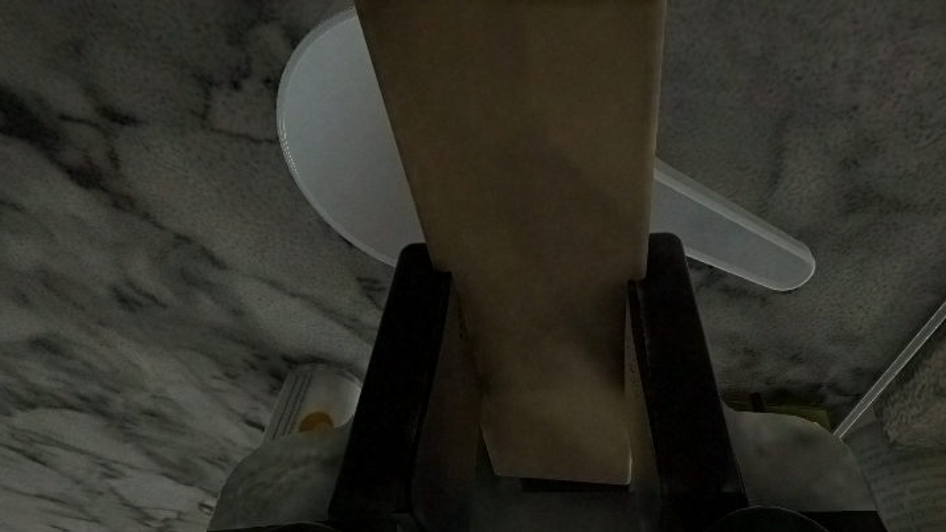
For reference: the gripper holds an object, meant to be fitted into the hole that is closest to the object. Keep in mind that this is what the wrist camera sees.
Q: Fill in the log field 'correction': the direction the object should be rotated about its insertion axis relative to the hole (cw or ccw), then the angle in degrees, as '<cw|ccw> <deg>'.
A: ccw 5
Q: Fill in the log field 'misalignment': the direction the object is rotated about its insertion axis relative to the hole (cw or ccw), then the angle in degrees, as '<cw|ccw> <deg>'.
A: cw 5
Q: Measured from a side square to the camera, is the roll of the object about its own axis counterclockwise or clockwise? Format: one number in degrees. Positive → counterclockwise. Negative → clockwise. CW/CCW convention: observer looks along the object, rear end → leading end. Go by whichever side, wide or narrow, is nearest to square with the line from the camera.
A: -11
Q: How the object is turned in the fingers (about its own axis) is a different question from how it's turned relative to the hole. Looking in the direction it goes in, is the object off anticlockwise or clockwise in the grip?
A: clockwise
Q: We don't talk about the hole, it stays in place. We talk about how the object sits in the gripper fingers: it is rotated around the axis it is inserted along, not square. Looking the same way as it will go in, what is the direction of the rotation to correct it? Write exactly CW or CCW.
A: CCW
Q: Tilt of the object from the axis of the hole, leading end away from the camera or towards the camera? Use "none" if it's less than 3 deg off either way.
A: none
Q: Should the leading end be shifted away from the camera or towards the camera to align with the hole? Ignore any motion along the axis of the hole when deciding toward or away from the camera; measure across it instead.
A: away
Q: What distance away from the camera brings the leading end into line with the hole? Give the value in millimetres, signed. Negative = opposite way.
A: 1.6
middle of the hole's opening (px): (567, 456)
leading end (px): (565, 447)
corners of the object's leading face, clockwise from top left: (508, 412), (633, 420), (629, 487), (493, 476)
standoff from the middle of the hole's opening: 5.7 mm
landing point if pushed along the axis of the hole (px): (567, 463)
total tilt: 1 deg
